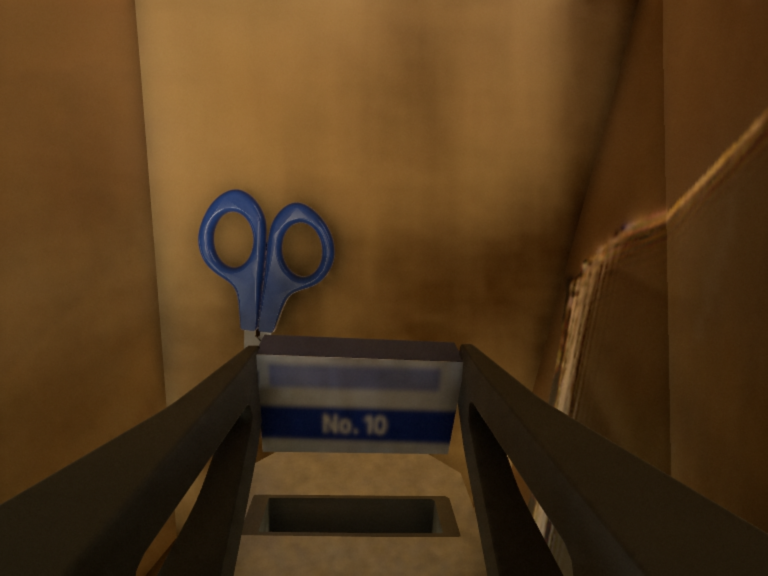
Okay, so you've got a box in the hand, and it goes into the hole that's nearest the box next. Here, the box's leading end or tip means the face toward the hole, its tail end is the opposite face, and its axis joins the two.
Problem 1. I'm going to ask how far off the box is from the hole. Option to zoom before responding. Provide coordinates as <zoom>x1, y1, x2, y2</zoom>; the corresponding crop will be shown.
<zoom>180, 226, 530, 576</zoom>
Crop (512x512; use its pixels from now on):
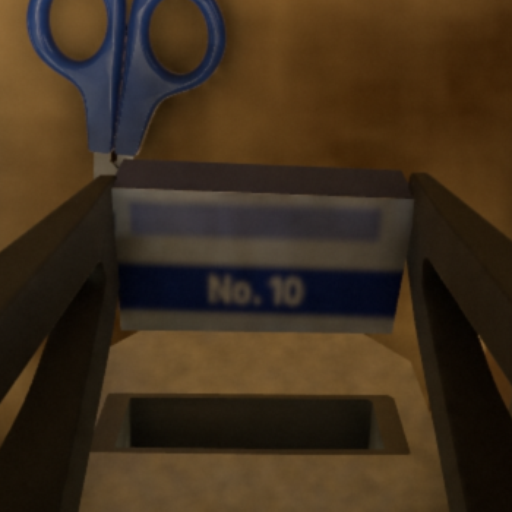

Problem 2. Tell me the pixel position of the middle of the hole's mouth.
(251, 422)

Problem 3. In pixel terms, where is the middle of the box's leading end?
(258, 311)

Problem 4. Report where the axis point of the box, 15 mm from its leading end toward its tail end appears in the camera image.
(262, 240)

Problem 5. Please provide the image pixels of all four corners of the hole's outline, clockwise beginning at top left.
(129, 397), (371, 399), (384, 449), (114, 448)

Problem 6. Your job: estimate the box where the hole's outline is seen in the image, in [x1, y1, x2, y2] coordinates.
[114, 397, 384, 449]

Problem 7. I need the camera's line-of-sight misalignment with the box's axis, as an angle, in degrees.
55°

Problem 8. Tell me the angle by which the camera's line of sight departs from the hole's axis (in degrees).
51°

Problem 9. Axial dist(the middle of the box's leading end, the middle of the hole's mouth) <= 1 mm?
No

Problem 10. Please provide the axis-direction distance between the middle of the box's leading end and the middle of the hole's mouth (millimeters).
26 mm

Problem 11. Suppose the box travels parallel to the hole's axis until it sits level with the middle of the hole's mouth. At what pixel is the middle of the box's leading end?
(253, 433)

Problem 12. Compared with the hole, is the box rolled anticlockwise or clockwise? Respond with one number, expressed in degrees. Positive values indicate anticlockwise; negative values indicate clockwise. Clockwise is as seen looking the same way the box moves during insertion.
0

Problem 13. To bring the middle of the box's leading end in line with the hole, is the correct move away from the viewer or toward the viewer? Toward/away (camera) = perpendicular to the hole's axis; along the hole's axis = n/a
Away

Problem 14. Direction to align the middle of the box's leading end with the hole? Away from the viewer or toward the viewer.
Away

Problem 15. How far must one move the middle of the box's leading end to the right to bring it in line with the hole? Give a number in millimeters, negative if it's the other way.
0

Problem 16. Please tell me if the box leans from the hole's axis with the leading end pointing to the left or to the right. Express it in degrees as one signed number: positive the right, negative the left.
0

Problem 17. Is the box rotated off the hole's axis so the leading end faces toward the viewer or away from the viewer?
Away
